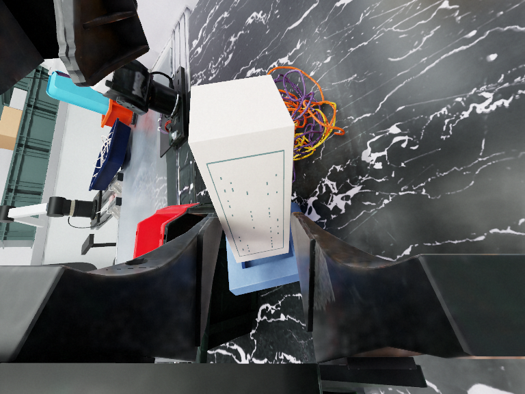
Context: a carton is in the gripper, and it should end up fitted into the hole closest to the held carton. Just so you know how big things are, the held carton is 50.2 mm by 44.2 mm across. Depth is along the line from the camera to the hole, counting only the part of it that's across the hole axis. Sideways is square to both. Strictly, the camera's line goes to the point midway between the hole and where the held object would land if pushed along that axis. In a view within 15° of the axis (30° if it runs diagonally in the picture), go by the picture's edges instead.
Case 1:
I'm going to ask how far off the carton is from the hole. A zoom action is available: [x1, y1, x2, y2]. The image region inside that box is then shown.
[110, 60, 350, 300]
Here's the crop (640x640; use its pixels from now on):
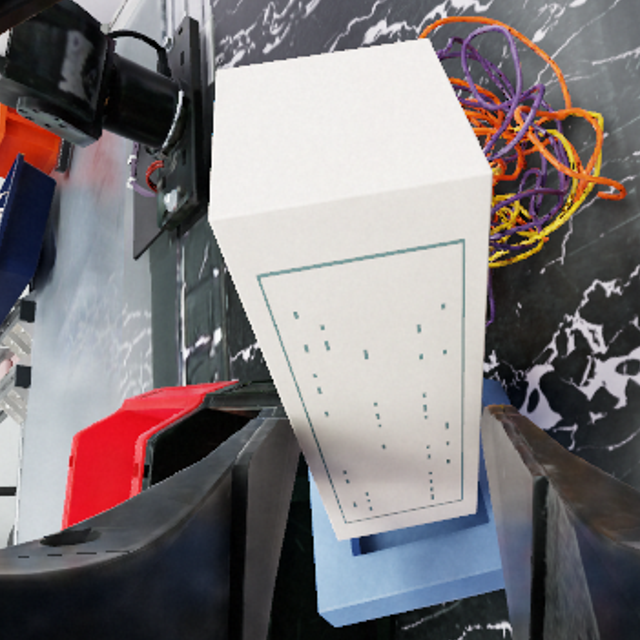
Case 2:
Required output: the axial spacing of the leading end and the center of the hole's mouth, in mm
12 mm
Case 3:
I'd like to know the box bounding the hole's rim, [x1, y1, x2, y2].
[338, 394, 490, 557]
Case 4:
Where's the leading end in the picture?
(394, 458)
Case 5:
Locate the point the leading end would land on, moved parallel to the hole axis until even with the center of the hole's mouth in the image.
(402, 474)
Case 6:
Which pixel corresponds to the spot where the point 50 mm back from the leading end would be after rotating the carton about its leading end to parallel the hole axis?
(351, 371)
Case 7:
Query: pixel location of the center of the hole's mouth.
(407, 470)
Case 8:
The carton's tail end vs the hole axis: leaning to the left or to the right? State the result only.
right
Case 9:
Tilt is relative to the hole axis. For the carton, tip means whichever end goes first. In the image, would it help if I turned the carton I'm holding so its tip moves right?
Yes
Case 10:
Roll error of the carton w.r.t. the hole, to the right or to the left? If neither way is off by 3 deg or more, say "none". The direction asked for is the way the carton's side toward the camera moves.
none
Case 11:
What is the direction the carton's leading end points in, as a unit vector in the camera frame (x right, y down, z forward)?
[0.07, 0.63, 0.78]
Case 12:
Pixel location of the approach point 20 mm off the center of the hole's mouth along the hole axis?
(394, 442)
